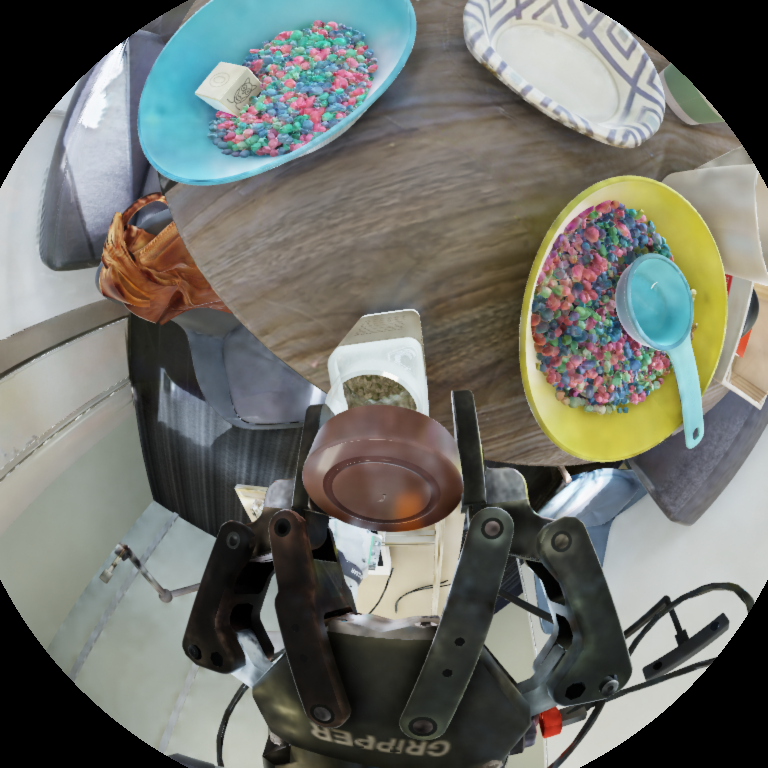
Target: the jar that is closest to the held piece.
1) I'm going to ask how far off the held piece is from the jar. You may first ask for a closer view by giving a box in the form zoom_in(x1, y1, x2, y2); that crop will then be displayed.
zoom_in(260, 330, 480, 550)
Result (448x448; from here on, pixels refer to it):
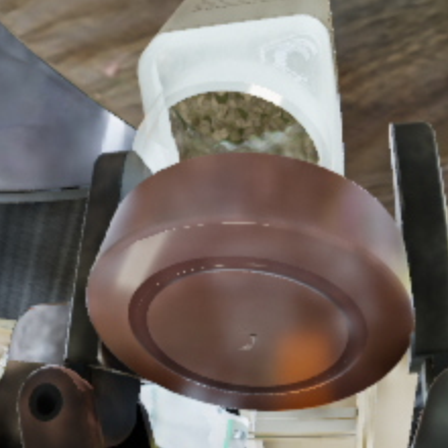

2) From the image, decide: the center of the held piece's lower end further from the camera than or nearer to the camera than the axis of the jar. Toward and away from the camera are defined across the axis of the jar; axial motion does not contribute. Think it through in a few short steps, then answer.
Leading end at (255, 269), jar at (229, 175)
Gap along the axis ≈ 28.1 mm
Pushed straight on, it lands at (269, 172)
Its miss has a component of 10.8 px nearer to the camera
Scale that way ≈ 4.54 px/mm
Offset = 10.8 / 4.54 = 2.4 mm
Final answer: nearer

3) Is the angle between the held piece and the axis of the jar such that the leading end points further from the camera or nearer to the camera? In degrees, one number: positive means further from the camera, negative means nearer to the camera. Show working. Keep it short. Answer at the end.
If it were straight, the held piece would be seen about 40° from end-on
It's seen about 49° from end-on
Its rear end leans 49 - 40 = 9° further from the camera, so its leading end points nearer to the camera
Final answer: -9
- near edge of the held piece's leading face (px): (284, 153)
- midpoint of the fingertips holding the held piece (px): (269, 154)
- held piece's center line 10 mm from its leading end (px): (247, 323)
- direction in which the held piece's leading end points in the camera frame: [0.10, -0.55, 0.83]
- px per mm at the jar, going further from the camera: 4.5
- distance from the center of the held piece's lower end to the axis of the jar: 7.7 mm
